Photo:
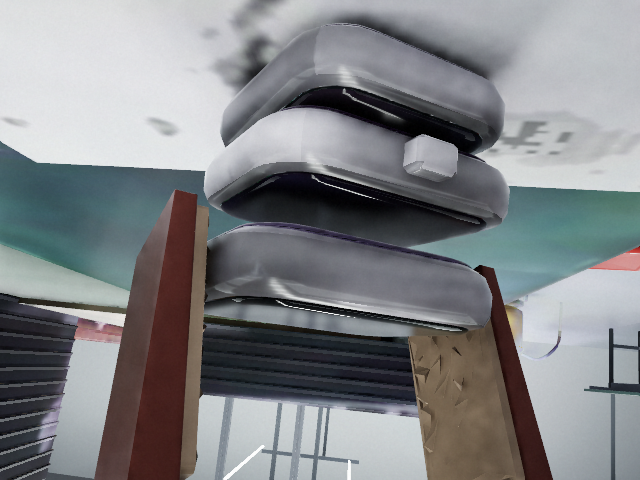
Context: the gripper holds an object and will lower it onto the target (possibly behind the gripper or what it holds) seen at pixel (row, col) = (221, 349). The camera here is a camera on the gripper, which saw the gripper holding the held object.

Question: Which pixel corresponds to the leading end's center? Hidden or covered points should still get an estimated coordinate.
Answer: (331, 247)
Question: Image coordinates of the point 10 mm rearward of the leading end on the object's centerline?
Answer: (326, 301)
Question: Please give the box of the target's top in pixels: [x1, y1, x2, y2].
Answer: [207, 169, 507, 253]
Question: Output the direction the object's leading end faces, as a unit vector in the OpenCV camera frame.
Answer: [0.10, -0.97, 0.22]
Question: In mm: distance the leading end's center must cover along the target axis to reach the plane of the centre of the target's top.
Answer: 6 mm
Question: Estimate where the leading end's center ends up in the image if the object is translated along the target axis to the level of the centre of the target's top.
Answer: (334, 218)
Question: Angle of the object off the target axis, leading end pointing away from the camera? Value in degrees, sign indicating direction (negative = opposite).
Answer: 0
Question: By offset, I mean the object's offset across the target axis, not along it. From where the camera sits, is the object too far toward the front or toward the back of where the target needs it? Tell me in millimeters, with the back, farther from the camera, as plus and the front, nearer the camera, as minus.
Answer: -2 mm
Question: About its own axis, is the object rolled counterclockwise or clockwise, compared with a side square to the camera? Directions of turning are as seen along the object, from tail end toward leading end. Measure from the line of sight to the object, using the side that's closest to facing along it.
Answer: Clockwise
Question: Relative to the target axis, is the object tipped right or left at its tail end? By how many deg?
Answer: 0°
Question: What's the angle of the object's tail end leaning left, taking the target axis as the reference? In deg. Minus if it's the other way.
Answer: 0
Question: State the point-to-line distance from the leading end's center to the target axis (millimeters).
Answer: 3
